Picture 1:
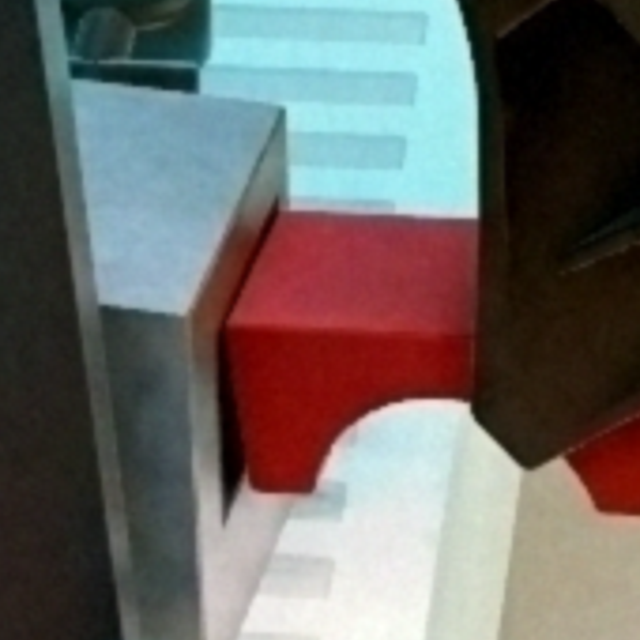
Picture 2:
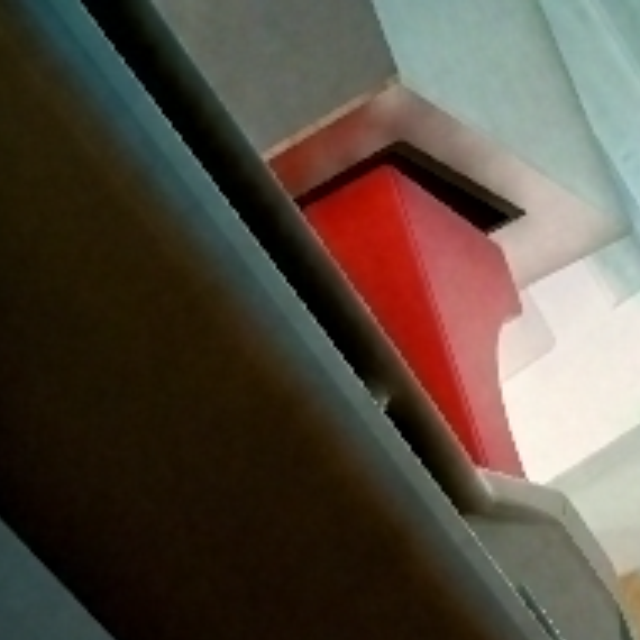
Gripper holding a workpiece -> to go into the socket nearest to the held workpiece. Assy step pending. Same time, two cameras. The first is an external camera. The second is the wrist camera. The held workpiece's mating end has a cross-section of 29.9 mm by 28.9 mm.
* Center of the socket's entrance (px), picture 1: (250, 360)
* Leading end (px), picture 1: (264, 349)
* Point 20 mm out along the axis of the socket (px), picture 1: (387, 378)
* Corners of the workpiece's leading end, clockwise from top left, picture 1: (278, 206), (304, 373), (249, 494), (221, 325)
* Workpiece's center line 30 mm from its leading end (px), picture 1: (469, 359)
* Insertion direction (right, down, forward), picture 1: [-0.97, -0.14, 0.22]
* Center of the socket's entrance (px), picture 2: (335, 253)
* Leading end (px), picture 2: (333, 265)
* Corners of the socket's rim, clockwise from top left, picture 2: (144, 292), (393, 150), (510, 216), (288, 335)
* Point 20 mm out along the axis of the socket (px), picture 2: (393, 414)
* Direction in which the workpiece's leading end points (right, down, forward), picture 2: [-0.26, -0.91, 0.33]
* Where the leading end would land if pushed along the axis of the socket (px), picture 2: (327, 249)
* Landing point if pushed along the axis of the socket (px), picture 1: (250, 348)
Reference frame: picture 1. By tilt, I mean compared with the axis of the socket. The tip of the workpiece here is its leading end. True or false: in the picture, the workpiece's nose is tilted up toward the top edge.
False
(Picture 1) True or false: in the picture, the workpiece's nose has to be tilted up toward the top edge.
True
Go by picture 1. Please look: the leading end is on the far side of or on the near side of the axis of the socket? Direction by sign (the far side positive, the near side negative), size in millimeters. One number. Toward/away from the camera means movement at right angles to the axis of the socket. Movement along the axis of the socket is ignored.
-1.1
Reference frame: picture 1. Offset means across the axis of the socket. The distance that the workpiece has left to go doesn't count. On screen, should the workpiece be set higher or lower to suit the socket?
lower
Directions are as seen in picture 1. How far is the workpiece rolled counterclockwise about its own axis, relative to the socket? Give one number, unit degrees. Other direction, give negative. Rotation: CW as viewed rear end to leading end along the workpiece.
-1
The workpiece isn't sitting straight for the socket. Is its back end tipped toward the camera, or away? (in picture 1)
Toward
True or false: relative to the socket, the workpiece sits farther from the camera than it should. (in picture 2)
False
